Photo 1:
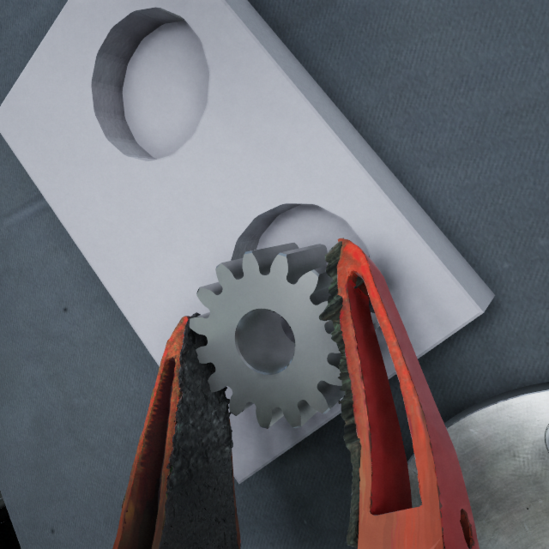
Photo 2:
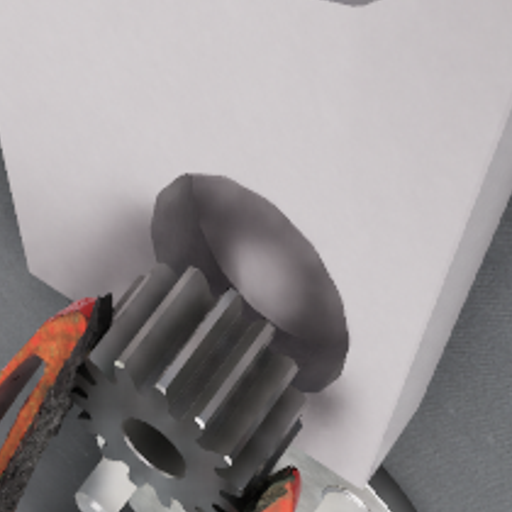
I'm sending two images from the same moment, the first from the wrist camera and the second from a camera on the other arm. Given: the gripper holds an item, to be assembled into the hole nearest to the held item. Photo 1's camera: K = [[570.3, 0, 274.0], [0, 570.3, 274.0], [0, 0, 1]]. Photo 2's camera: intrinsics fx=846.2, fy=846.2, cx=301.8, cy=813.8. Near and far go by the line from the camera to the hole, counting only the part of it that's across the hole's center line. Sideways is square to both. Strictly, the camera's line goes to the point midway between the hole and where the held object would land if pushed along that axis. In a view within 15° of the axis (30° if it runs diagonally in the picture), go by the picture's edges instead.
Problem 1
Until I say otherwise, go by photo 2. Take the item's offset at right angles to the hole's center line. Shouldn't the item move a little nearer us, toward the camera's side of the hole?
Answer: Yes

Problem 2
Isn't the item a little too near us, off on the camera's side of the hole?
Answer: No

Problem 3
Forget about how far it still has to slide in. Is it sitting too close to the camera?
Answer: No
